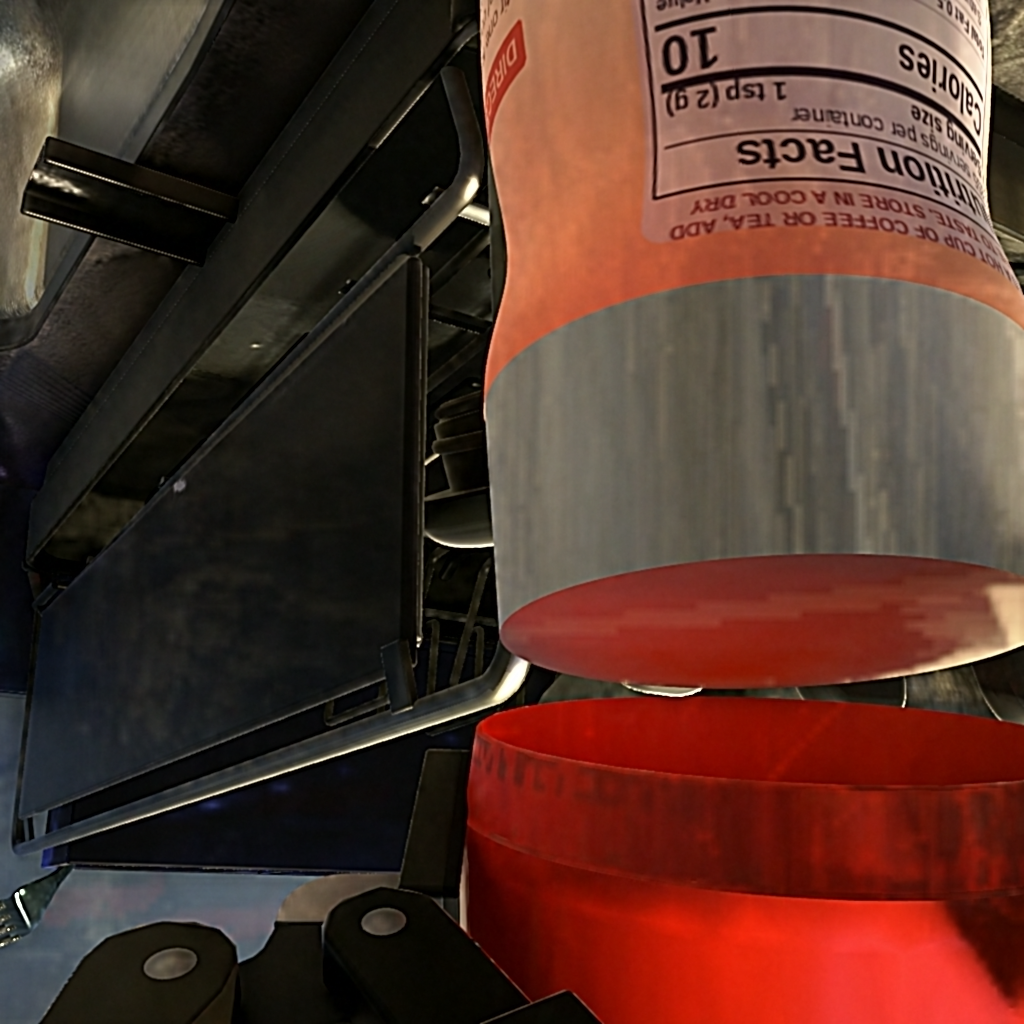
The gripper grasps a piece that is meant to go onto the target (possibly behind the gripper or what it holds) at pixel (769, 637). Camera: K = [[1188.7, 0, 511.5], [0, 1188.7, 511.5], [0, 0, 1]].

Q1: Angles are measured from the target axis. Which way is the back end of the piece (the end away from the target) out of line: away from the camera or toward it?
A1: Away from the camera

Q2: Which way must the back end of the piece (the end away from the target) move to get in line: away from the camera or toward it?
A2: Toward it

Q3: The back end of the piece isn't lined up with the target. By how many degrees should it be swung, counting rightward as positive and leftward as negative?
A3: +5°

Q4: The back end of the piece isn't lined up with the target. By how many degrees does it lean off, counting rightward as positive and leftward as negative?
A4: -5°
